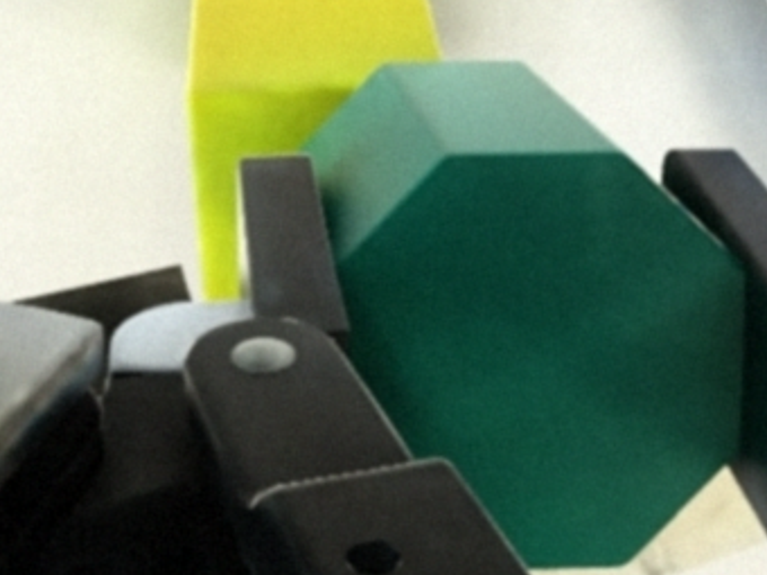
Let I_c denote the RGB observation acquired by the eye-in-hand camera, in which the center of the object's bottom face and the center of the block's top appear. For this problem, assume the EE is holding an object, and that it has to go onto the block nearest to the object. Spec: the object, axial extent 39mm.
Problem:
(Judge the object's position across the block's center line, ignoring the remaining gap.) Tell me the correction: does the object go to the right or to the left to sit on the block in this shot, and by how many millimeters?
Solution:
To the left, 14.1 millimeters

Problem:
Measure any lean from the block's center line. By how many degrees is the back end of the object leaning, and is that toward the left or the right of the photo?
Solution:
6°, toward the right.

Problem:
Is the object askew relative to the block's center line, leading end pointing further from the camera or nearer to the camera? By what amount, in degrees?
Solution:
14 deg further

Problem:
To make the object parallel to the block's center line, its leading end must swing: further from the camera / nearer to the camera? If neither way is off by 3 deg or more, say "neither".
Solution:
Nearer
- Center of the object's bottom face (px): (454, 229)
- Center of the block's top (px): (322, 201)
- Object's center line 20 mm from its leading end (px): (492, 290)
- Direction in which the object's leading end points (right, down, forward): [-0.02, -0.14, 0.99]
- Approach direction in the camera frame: [0.04, -0.39, 0.92]
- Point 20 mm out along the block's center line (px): (330, 301)
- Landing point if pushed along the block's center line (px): (445, 188)
